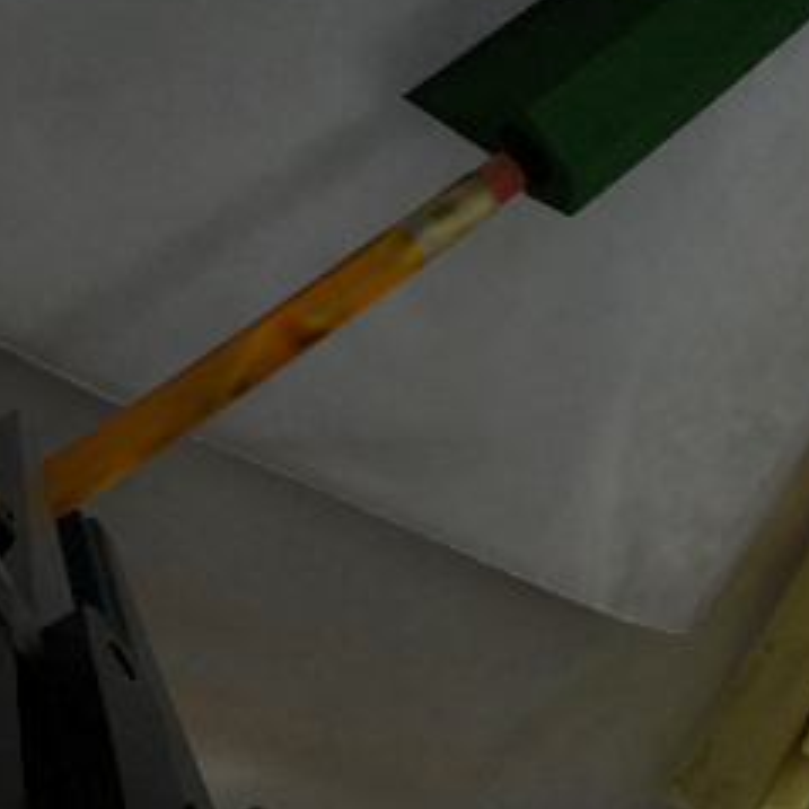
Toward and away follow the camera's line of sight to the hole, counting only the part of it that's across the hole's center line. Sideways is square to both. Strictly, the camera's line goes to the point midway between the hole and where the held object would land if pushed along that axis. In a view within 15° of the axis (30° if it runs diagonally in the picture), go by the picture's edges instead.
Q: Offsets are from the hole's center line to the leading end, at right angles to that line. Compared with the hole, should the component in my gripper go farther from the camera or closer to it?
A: It should go closer to the camera.
